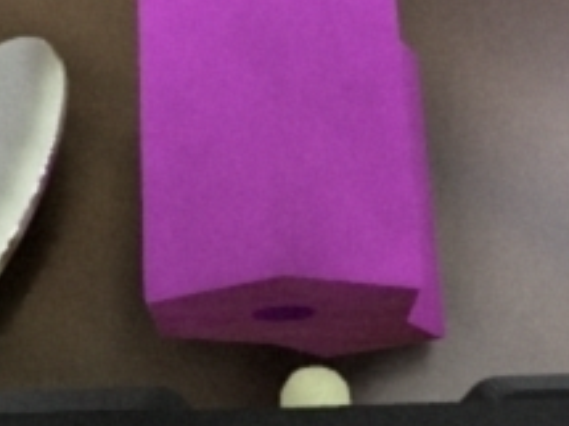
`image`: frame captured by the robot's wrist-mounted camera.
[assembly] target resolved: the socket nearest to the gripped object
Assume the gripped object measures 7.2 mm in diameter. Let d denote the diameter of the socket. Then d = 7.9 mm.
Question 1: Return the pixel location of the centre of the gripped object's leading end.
(314, 376)

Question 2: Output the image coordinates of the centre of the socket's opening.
(283, 313)

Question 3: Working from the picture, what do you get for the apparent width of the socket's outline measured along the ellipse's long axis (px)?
67 px

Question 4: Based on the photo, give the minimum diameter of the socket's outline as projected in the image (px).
15 px

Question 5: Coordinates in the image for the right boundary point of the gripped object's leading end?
(345, 375)

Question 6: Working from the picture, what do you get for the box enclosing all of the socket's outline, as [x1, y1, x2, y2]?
[250, 305, 317, 321]

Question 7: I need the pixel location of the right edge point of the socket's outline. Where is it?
(317, 311)

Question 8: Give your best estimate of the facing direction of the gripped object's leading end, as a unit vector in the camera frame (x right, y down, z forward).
[0.00, -0.76, 0.65]

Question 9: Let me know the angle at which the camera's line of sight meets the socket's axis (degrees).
77°

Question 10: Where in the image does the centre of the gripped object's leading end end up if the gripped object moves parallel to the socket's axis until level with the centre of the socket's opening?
(309, 294)

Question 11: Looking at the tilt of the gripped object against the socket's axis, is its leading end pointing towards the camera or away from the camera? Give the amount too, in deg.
Away, 21°

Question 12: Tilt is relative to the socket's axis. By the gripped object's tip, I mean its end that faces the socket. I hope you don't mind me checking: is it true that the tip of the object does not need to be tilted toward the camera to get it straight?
No

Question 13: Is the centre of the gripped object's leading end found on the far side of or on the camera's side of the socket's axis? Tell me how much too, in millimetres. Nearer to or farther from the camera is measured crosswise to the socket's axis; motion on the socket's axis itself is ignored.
Camera's side, 8.7 mm

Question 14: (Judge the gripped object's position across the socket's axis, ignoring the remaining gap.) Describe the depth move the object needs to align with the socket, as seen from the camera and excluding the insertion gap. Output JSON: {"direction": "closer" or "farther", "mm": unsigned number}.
{"direction": "farther", "mm": 8.7}

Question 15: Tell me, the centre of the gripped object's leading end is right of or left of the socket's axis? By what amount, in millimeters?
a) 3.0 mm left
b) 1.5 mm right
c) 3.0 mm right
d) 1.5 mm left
c

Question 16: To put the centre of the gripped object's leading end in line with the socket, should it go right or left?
Left

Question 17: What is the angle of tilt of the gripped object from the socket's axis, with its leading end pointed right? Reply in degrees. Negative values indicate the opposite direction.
1
